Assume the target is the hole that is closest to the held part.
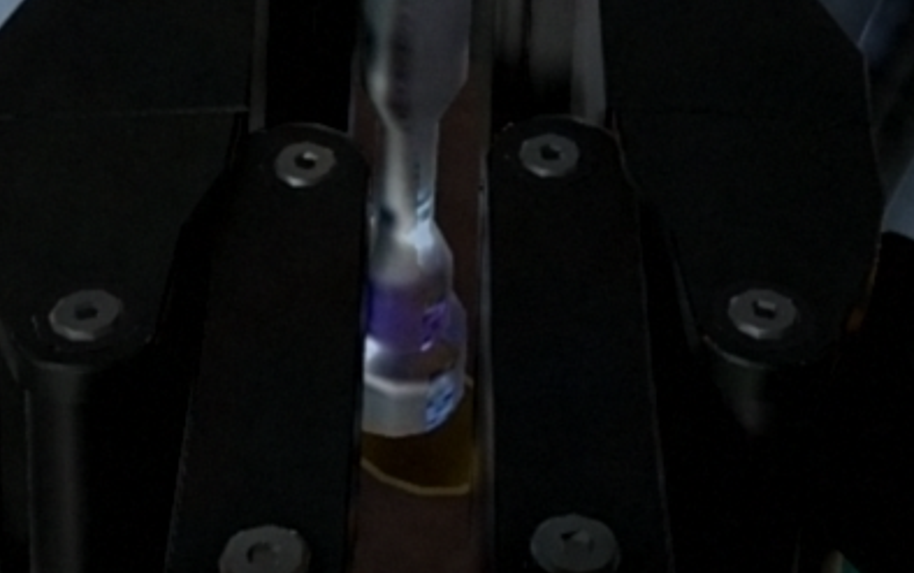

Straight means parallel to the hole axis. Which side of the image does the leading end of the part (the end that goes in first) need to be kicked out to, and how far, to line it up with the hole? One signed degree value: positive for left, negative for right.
11.5°

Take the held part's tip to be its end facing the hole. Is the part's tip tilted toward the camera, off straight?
No.

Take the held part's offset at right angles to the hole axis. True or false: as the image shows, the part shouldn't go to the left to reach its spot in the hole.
True

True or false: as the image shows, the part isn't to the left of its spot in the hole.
False

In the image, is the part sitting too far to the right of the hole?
No
